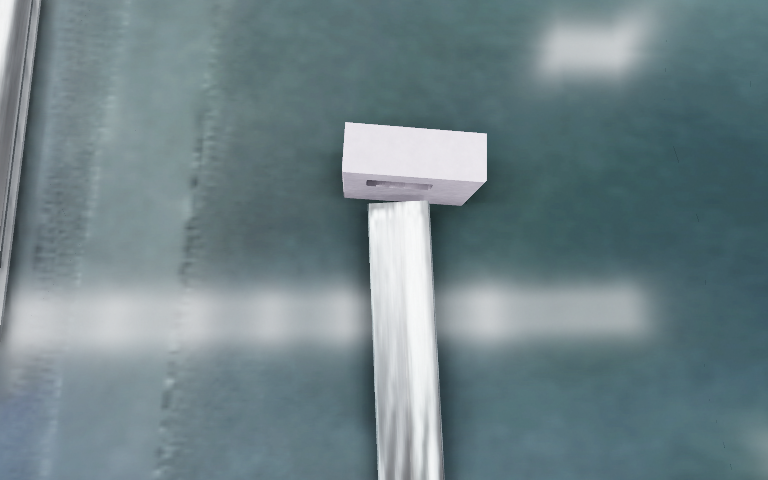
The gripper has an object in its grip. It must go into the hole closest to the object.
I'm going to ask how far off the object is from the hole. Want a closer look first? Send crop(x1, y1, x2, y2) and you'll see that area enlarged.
crop(220, 50, 580, 410)
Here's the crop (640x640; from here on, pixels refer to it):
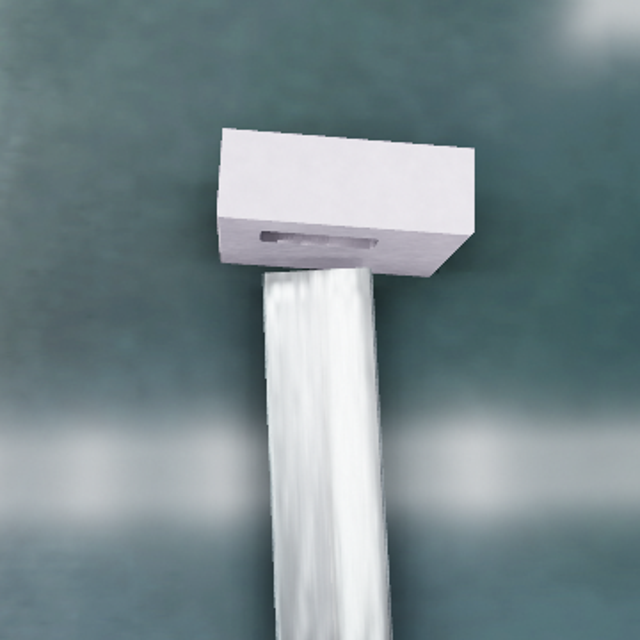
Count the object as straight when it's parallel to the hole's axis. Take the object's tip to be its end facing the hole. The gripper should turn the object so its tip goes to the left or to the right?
So the tip goes to the right.
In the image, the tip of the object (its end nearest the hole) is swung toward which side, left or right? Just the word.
left
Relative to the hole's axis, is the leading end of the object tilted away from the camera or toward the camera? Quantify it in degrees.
4° toward
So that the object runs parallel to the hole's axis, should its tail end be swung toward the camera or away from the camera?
toward
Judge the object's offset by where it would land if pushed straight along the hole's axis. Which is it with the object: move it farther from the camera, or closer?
Move it closer to the camera, 8.0 mm.
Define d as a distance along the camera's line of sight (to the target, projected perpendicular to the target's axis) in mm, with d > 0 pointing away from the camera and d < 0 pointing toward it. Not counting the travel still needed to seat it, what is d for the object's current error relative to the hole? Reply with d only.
8.0
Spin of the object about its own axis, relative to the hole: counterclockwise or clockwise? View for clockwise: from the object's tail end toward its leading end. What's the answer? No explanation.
counterclockwise
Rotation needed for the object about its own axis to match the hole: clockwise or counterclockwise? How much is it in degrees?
8° clockwise
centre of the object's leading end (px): [317, 273]
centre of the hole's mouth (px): [318, 240]
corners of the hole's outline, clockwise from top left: [260, 230], [379, 239], [373, 249], [259, 241]
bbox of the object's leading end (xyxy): [262, 267, 371, 278]
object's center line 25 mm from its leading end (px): [321, 373]
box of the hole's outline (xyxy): [259, 230, 379, 249]
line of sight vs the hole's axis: 72°
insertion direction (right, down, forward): [0.05, -0.98, 0.18]
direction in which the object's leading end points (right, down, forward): [-0.04, -0.99, 0.11]
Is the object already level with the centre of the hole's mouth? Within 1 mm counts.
no
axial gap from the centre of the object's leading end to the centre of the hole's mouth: 5.8 mm
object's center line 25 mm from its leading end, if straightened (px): [312, 372]
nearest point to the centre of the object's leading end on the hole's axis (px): [317, 263]
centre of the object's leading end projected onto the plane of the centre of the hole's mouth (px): [318, 250]
